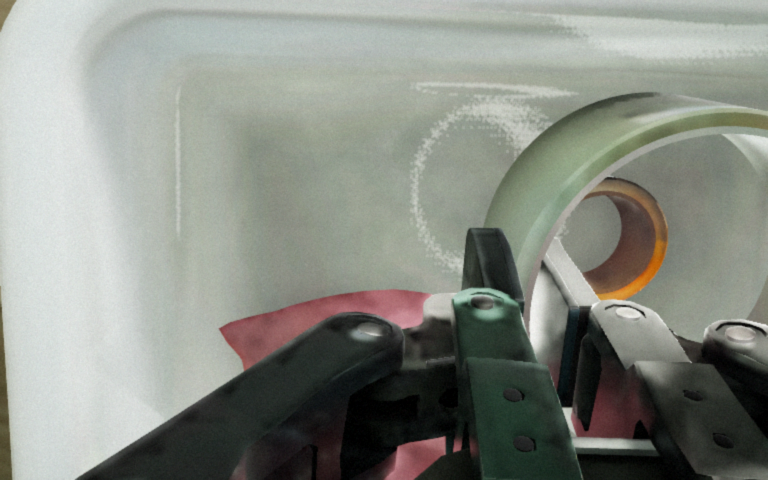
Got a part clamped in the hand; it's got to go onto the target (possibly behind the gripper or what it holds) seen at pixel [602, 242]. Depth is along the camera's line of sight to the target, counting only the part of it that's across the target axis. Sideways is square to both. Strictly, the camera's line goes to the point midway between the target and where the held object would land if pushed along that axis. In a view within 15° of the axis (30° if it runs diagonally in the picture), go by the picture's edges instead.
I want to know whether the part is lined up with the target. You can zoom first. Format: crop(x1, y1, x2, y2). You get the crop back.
crop(308, 20, 768, 480)
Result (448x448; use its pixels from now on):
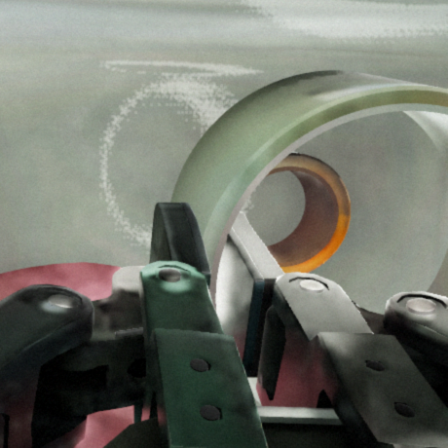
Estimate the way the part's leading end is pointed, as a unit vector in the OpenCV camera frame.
[-0.01, -0.26, 0.96]
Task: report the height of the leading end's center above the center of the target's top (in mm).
46.3 mm
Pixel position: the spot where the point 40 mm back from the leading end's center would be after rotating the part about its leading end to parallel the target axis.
(398, 266)
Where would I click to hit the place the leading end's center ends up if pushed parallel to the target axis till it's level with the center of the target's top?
(256, 200)
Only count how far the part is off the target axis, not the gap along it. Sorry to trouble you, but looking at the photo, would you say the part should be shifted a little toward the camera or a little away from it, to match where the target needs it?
away
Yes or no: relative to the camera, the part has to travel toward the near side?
No
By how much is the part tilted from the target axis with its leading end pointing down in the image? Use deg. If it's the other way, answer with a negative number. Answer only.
-6.6
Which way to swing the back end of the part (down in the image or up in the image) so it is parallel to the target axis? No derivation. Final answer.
up
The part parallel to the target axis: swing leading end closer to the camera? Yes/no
yes
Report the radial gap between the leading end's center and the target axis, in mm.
12.2 mm
